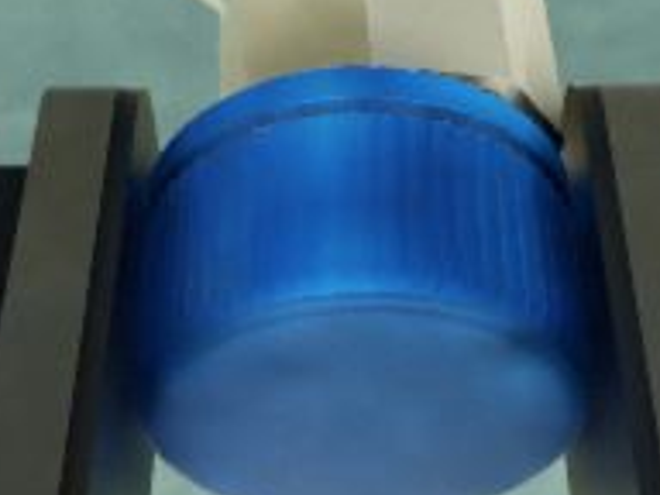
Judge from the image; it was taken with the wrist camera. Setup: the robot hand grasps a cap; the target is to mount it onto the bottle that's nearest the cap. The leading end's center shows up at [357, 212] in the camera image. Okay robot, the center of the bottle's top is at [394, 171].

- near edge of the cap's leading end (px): [341, 63]
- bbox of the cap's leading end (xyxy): [144, 63, 570, 331]
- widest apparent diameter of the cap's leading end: 426 px
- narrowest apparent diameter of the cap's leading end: 268 px
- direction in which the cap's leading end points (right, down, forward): [-0.01, -0.79, 0.62]
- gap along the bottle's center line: 3 mm
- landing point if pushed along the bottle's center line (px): [355, 183]

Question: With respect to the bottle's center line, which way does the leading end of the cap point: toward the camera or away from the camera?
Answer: away

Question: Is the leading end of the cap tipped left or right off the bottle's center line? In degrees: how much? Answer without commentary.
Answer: right, 3°

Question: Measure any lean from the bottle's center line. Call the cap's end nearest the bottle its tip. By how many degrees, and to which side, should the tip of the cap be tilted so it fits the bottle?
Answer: 3° to the left

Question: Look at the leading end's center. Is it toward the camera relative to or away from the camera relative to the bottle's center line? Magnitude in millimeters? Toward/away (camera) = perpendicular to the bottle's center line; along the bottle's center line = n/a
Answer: away, 1 mm

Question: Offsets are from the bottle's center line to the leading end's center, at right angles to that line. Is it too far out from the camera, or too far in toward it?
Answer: Too far out from the camera, 1 mm.

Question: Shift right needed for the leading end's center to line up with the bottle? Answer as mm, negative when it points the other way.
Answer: 3

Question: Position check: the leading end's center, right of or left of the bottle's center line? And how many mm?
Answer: left, 3 mm
